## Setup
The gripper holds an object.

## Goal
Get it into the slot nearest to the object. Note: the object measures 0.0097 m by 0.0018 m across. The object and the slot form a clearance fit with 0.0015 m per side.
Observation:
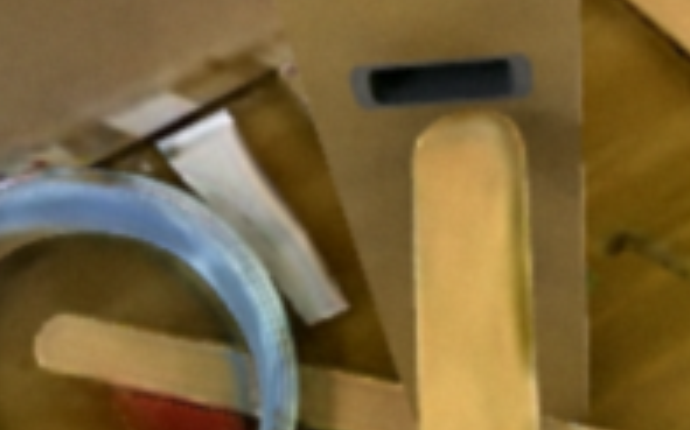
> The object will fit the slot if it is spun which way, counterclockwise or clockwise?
clockwise
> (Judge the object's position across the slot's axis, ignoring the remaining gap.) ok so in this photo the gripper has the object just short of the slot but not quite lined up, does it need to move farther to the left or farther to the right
farther to the left
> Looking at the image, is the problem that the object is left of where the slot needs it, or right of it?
It's right of it.
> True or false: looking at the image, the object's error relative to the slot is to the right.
True
